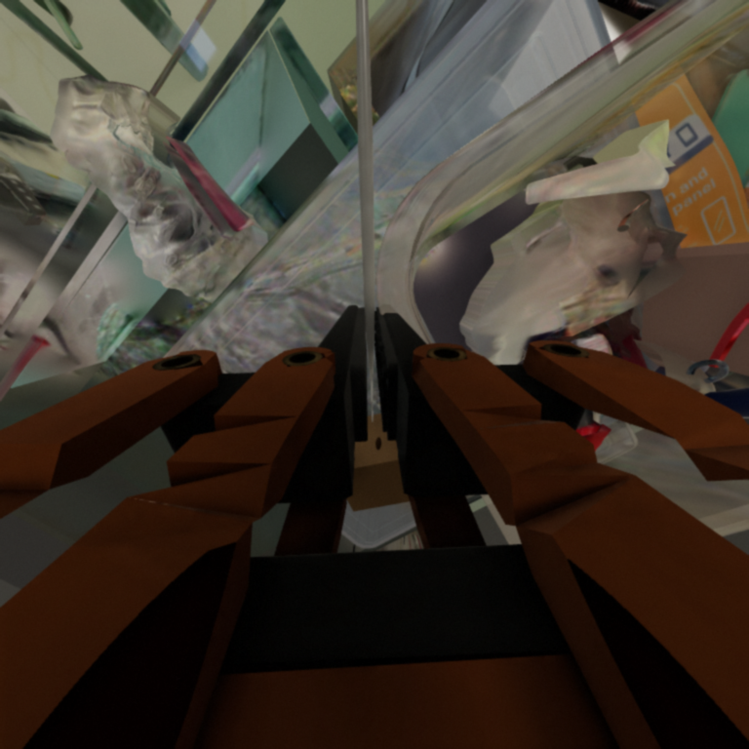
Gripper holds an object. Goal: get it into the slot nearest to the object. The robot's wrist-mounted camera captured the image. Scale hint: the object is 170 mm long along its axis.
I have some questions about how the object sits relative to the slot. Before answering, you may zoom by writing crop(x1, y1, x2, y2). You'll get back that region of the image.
crop(320, 380, 420, 480)
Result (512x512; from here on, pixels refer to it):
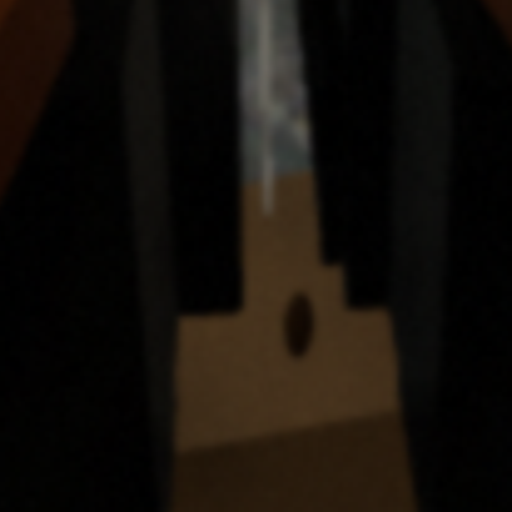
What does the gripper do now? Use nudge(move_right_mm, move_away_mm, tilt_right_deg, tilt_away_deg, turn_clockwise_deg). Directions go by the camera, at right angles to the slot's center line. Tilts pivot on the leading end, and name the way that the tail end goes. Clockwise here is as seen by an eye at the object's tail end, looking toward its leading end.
nudge(-0.5, -2.3, -12, 4, 0)
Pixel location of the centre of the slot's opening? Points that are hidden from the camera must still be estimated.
(298, 324)
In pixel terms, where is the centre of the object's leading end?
(268, 218)
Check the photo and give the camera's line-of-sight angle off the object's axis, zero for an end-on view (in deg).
43.6
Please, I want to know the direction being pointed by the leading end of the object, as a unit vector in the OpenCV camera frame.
[0.01, 0.82, 0.57]
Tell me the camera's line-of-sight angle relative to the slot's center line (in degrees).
41.1
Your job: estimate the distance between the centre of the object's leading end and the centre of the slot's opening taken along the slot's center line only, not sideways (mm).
15.2
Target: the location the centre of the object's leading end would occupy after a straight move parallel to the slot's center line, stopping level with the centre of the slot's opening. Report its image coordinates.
(297, 308)
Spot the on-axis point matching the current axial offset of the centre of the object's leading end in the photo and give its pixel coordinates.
(269, 233)
